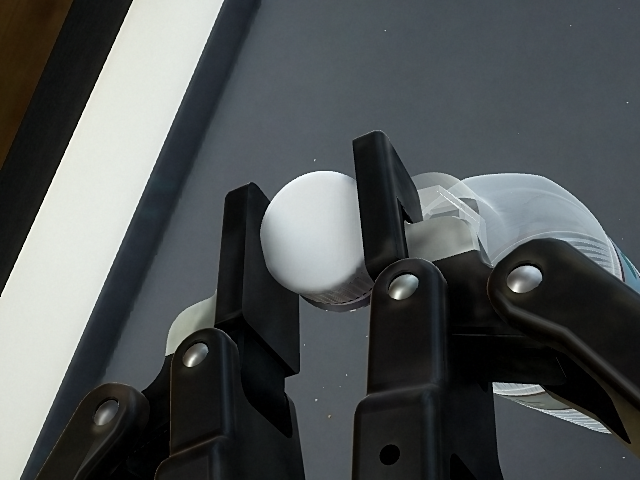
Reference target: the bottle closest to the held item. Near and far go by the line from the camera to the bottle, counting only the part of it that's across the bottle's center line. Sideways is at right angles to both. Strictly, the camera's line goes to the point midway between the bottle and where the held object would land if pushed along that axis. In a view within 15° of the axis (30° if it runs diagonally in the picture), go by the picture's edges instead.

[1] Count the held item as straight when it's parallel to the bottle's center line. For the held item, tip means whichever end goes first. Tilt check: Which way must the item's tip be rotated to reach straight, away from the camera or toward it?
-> The tip must be rotated 10° toward the camera.
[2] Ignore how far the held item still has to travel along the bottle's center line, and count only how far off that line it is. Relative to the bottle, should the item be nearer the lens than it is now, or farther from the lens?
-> Nearer
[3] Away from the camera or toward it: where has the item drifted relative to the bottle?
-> Away from it
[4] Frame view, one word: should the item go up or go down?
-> up
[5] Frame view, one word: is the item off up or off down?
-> down
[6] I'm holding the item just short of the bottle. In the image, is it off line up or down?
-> down
